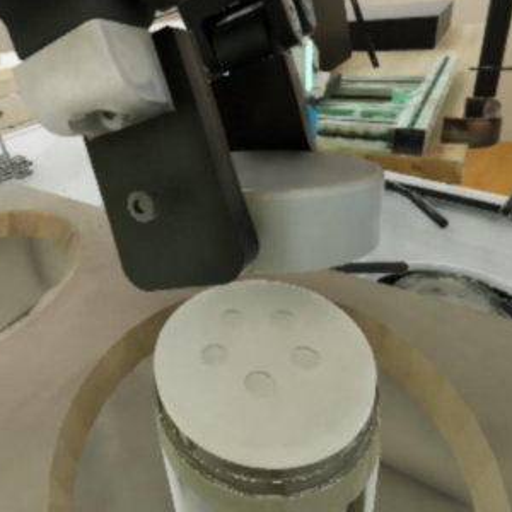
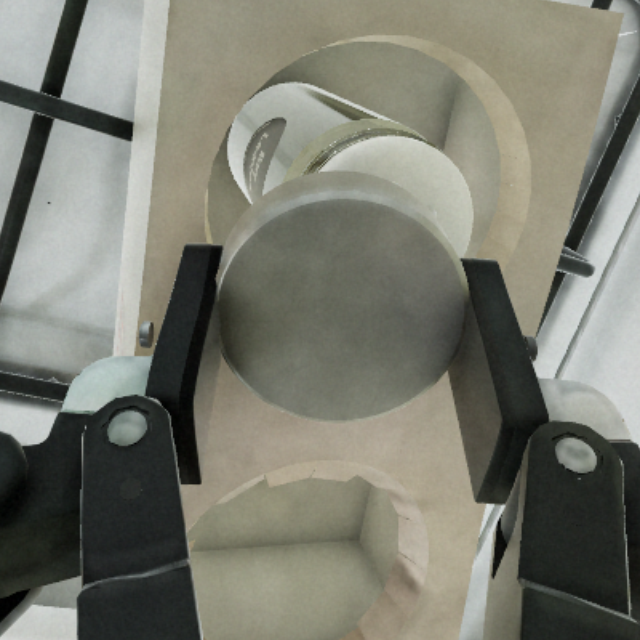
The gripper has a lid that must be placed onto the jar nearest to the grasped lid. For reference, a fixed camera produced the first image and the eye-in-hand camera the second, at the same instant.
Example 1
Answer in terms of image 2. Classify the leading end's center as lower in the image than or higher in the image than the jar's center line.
lower
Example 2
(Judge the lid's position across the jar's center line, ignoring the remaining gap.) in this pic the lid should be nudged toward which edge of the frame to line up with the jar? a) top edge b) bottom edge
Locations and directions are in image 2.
a
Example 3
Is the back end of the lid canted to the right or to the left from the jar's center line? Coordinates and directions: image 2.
left
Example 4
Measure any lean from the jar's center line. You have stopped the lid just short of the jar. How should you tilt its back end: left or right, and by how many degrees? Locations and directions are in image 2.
Right, 14°
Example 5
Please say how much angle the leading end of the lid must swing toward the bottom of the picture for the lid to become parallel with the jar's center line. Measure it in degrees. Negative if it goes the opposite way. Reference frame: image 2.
2
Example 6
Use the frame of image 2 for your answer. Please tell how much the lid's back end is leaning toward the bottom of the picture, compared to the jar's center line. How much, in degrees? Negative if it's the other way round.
2
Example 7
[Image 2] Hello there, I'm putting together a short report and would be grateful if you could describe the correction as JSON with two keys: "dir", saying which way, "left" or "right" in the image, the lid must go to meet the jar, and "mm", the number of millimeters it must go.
{"dir": "right", "mm": 16.6}
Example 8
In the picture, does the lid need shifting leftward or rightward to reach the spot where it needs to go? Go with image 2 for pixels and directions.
It needs shifting rightward.
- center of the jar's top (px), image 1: (257, 345)
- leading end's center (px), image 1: (259, 228)
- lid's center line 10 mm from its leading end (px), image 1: (259, 181)
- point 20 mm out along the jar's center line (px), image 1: (252, 256)
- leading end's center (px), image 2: (335, 283)
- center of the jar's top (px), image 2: (390, 231)
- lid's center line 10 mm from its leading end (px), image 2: (339, 307)
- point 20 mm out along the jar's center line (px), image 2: (431, 265)
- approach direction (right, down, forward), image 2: [-0.23, -0.28, 0.93]
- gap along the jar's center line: 14.5 mm
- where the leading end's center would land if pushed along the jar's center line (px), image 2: (315, 256)
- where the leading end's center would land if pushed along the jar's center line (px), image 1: (262, 284)
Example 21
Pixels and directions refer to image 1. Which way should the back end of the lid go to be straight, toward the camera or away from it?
Toward the camera, by 14°.
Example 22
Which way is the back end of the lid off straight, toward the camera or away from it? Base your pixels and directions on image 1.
Away from the camera, by 14°.
